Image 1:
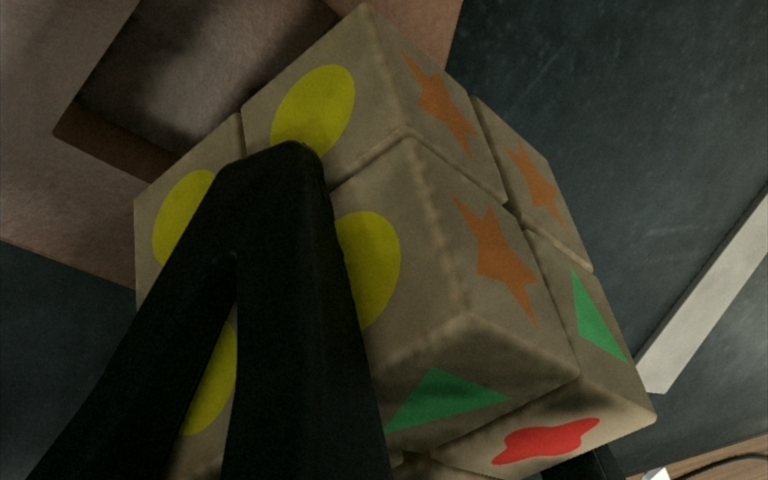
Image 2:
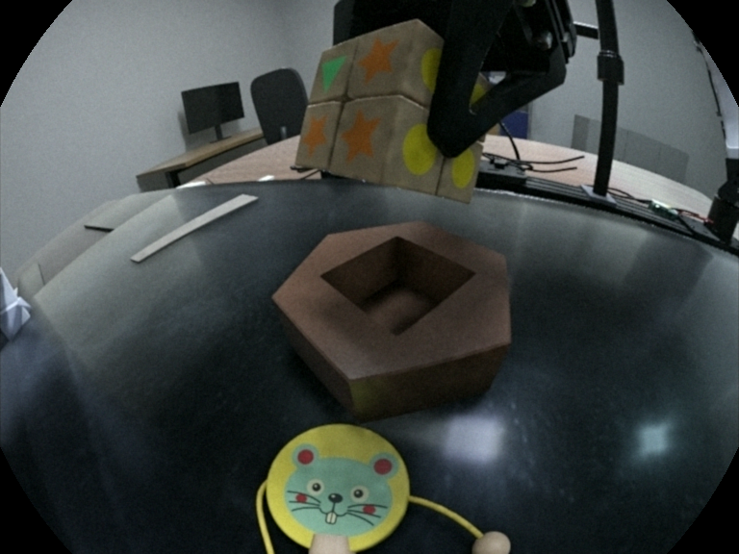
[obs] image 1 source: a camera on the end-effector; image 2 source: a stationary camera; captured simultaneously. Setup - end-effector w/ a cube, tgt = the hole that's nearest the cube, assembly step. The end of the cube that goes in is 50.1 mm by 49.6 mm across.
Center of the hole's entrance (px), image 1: x=237, y=90
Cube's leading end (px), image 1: x=350, y=172
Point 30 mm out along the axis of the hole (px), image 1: x=293, y=154
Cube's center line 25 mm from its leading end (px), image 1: x=378, y=299
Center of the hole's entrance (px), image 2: x=397, y=274
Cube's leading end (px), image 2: x=381, y=184
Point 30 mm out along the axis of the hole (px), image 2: x=396, y=214
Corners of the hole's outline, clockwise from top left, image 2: x=318, y=275, x=397, y=235, x=477, y=273, x=397, y=337
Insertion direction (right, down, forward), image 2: [0.08, 0.80, 0.60]
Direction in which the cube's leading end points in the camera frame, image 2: [-0.22, 0.92, 0.33]
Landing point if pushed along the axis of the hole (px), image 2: x=387, y=277
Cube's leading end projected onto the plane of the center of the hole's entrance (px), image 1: x=258, y=77
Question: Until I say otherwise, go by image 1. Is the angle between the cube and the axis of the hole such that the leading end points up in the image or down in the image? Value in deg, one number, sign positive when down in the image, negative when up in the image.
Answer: -18
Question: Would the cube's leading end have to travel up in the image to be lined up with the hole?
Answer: No
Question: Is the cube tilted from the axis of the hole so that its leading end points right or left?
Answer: Right
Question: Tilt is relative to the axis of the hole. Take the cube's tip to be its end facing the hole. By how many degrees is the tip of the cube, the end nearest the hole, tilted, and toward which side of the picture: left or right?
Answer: 15° to the right
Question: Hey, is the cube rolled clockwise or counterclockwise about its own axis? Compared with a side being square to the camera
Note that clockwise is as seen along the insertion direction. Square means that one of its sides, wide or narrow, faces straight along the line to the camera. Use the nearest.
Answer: Counterclockwise
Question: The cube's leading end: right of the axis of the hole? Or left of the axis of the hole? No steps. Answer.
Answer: Right
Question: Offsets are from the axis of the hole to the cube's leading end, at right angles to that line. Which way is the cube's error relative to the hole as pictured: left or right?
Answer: Right
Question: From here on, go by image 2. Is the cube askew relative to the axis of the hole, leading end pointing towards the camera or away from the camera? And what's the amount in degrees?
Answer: 18 degrees towards
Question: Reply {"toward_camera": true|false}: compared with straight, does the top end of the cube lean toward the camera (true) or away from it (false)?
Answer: {"toward_camera": false}
